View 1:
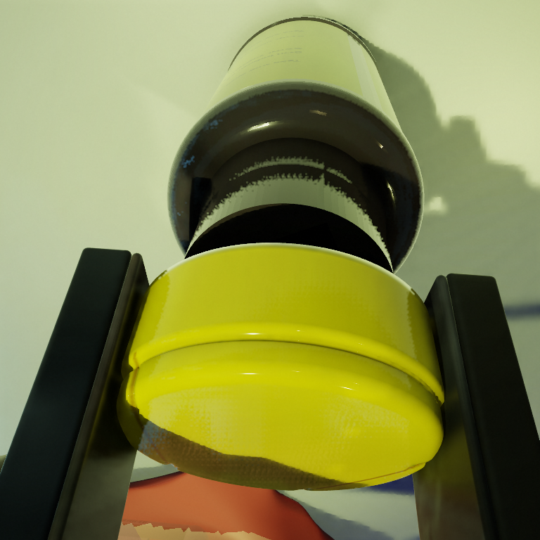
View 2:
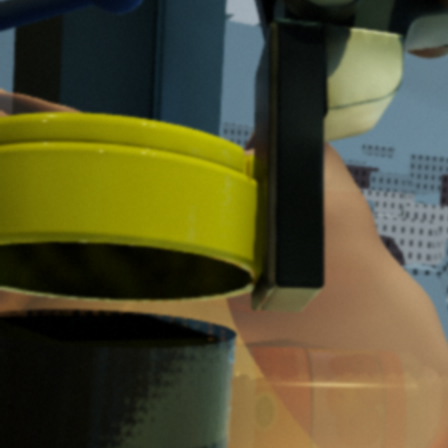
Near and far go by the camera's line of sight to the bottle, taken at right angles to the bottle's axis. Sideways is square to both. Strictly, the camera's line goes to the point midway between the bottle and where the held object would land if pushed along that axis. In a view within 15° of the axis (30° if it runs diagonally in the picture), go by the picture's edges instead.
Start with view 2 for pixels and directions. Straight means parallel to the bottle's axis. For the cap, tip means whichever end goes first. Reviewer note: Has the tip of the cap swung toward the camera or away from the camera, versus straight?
The tip has swung 17.8° toward the camera.
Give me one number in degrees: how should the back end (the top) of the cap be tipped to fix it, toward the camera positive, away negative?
+17.8°
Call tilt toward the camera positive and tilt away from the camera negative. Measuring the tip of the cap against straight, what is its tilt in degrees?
+17.8°
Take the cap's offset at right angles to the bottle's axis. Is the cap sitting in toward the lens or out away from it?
out
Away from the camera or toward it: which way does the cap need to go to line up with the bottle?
toward
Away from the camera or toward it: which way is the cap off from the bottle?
away
